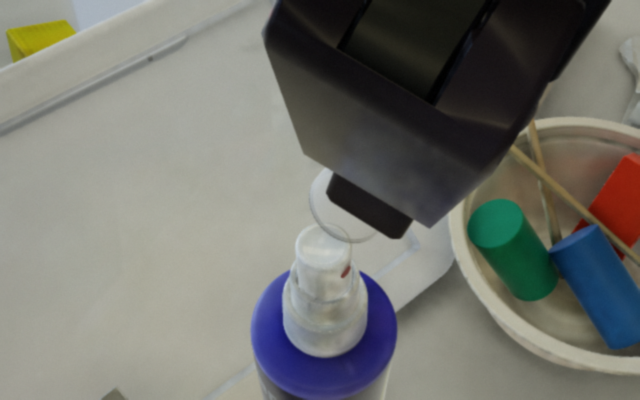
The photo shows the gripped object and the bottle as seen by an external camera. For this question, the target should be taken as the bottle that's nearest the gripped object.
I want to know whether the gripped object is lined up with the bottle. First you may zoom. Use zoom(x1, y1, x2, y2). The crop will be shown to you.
zoom(260, 120, 440, 300)
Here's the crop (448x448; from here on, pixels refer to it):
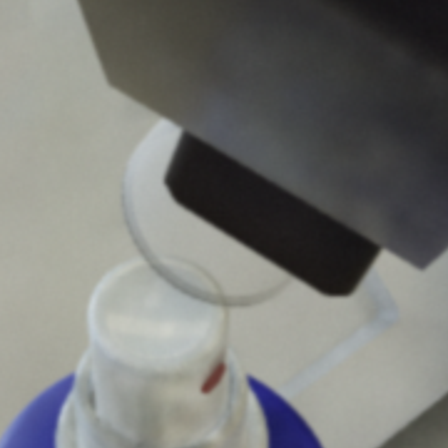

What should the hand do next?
Swing the gripped object's upper end 21.2° to the left and 7.9° away from the viewer, pivoting on its lower end. Move the gripped object 6.3 mm to the left and 7.6 mm toward the viewer. Then slide it straight on.

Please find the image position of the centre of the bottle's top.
[158, 310]

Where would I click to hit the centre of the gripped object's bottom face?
[218, 210]

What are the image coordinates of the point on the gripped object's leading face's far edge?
[225, 122]

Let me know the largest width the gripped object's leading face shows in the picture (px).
206

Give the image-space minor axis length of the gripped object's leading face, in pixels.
169

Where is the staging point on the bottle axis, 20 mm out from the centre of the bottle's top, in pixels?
[159, 209]

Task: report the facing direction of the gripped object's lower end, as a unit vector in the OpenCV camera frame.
[-0.36, 0.42, 0.84]

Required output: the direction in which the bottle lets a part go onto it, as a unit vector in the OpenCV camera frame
[0.00, 0.58, 0.82]

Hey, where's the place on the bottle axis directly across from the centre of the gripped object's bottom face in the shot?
[159, 265]

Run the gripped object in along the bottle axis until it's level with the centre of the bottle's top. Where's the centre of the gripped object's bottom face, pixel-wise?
[215, 256]
